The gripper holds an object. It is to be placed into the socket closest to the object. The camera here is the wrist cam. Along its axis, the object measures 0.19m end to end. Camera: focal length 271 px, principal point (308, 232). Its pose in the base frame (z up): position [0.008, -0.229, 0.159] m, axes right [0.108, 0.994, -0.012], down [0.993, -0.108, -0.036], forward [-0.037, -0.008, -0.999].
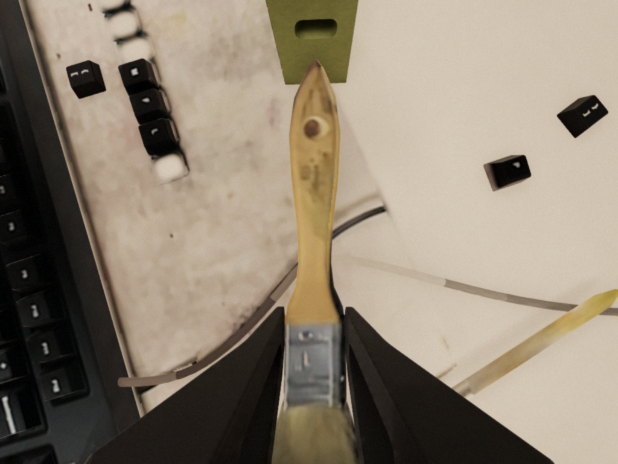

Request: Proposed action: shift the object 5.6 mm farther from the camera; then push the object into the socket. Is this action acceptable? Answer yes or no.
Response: No. That move goes the wrong way. Swing the object's back end 3 degrees farther from the camera, pivoting on its leading end. Move the object 5.6 mm closer to the camera. Then guide it straight in.
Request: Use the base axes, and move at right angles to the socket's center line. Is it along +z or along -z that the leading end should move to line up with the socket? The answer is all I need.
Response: +z
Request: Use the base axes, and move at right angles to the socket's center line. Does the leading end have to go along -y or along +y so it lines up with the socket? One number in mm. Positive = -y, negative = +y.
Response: -0.2
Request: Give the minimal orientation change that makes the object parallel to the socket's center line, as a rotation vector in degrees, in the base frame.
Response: [0, 3, 0]
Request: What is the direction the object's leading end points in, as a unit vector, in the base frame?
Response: [-0.99, 0.11, -0.06]
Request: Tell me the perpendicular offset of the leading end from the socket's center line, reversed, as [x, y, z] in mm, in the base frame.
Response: [0.0, 0.2, 5.6]
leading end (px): (315, 62)
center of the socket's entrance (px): (315, 29)
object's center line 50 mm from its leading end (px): (315, 169)
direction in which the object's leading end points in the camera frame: [0.00, -1.00, 0.09]
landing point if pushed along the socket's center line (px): (315, 39)
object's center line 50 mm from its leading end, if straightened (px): (315, 171)
